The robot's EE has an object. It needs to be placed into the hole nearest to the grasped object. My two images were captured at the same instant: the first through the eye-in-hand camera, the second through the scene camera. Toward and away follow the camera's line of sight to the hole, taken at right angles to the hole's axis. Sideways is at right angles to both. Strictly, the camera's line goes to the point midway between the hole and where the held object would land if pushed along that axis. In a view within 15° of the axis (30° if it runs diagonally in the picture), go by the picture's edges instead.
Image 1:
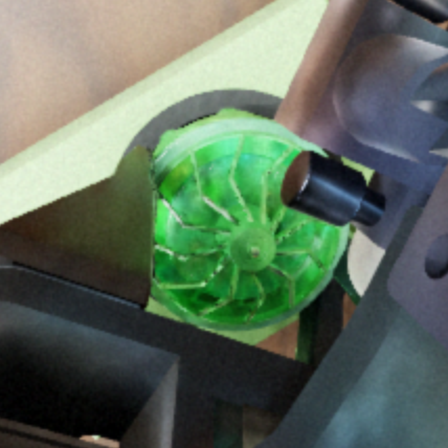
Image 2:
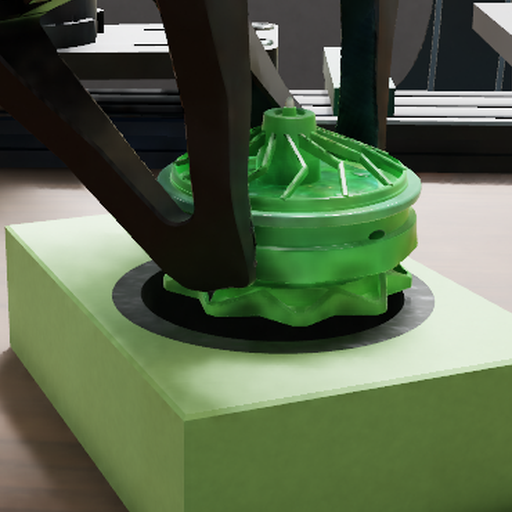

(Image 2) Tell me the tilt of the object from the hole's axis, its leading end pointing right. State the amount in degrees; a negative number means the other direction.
0

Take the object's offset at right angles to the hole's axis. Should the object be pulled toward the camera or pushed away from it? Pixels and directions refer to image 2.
pulled

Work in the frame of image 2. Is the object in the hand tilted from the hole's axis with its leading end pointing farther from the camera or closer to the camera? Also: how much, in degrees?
farther, 1°

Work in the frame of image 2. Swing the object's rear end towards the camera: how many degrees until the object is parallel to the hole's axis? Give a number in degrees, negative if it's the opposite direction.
-1

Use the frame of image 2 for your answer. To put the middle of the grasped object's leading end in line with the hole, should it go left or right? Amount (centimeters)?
left, 0.27 cm

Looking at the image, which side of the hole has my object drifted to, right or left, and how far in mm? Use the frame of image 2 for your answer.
Right, 2.7 mm
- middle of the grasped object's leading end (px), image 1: (228, 203)
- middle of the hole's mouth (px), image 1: (232, 210)
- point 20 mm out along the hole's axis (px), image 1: (244, 236)
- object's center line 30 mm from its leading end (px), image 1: (249, 242)
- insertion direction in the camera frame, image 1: [-0.16, -0.27, 0.95]
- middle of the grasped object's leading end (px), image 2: (285, 280)
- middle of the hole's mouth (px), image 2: (271, 292)
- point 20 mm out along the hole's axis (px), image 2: (273, 195)
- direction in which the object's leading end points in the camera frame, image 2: [0.01, 0.96, 0.30]
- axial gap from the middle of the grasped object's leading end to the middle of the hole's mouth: 0.21 cm
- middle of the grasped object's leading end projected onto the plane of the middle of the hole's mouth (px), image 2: (285, 290)
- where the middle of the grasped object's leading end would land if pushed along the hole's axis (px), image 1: (227, 201)
